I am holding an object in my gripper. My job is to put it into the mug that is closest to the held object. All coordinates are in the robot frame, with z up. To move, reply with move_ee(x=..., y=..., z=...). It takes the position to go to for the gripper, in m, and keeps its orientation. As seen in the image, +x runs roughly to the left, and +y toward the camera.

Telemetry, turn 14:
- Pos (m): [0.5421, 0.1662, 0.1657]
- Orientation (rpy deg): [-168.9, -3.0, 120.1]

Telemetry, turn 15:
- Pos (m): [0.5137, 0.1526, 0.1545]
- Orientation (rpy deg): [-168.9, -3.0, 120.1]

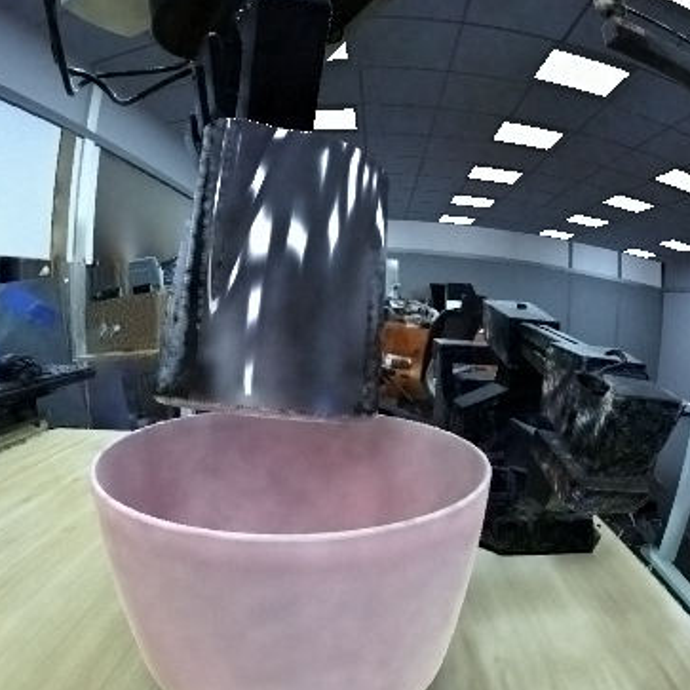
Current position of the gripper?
[0.5137, 0.1526, 0.1545]

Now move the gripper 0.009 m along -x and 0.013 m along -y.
move_ee(x=0.5047, y=0.1396, z=0.1545)

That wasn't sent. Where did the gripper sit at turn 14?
[0.5421, 0.1662, 0.1657]
